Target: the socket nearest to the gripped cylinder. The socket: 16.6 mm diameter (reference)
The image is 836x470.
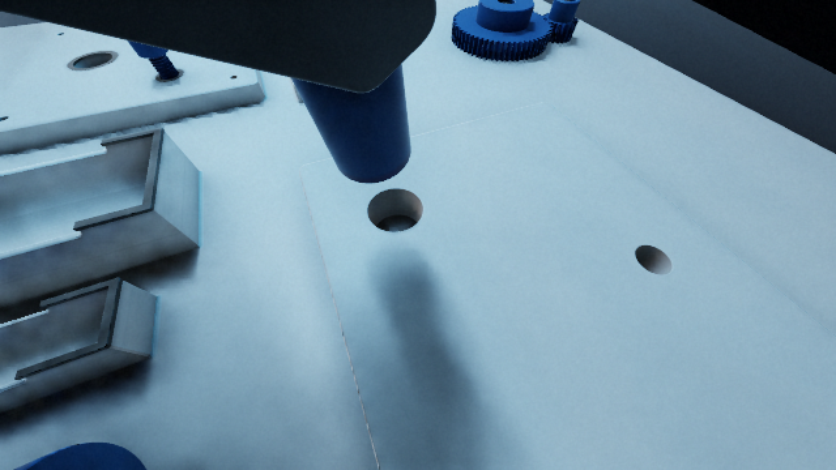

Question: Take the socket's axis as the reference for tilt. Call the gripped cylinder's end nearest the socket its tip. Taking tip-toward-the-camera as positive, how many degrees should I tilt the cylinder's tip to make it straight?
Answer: 9.9 degrees

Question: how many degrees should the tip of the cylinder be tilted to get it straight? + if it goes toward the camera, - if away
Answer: +9.9°

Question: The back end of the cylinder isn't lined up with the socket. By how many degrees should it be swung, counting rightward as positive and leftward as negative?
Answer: +5.1°

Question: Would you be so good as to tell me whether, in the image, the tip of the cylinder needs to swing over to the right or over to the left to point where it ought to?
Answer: It needs to swing 5.1° over to the left.

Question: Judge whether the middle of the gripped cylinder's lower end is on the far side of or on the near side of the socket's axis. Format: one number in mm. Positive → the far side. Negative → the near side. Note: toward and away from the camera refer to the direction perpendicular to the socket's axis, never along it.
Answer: -7

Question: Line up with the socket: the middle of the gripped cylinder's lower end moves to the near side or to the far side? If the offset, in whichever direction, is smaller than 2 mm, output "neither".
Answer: far side

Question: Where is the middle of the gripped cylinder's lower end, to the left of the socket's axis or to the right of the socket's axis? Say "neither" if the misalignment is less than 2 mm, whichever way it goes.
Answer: left

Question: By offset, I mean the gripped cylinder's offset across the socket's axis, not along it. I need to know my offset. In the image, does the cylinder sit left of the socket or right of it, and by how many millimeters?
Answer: Left of it, 4 mm
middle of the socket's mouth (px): [395, 208]
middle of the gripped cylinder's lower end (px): [373, 152]
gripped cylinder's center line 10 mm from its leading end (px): [361, 113]
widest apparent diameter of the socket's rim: 55 px
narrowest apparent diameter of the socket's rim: 43 px
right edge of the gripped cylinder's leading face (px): [411, 146]
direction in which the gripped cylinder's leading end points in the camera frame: [0.05, 0.39, 0.92]
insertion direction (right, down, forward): [-0.01, 0.55, 0.83]
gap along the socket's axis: 27 mm
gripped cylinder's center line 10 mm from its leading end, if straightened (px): [366, 106]
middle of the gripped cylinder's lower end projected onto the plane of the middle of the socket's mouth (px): [385, 228]
